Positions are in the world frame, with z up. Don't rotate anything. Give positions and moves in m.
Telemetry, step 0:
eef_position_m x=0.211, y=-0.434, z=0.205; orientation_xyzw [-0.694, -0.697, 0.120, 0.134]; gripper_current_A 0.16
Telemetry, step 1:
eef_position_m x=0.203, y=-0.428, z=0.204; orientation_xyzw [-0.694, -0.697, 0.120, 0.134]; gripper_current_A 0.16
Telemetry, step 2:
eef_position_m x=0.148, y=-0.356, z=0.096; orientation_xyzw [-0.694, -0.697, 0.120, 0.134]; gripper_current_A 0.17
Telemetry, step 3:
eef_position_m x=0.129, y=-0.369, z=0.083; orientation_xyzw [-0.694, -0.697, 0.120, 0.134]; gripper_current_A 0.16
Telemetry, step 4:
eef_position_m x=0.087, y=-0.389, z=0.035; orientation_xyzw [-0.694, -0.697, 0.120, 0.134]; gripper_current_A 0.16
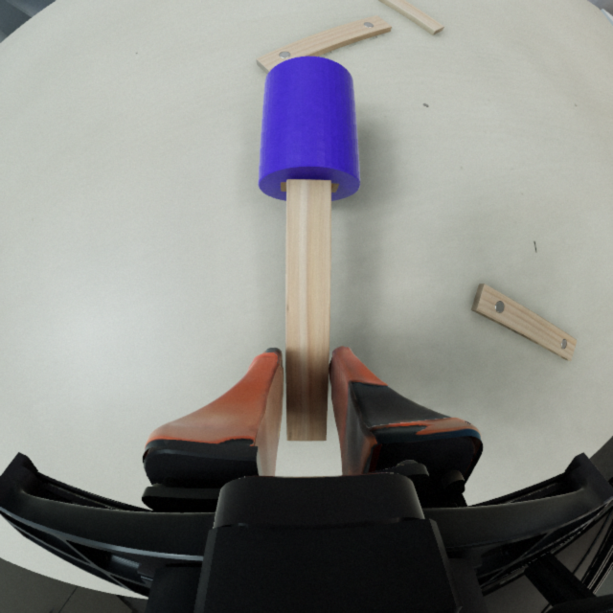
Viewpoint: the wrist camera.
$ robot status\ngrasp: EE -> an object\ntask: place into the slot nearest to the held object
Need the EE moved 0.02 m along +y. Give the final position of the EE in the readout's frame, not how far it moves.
x=0.087, y=-0.369, z=0.035
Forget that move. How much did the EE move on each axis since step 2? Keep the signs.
x=-0.061, y=-0.033, z=-0.061
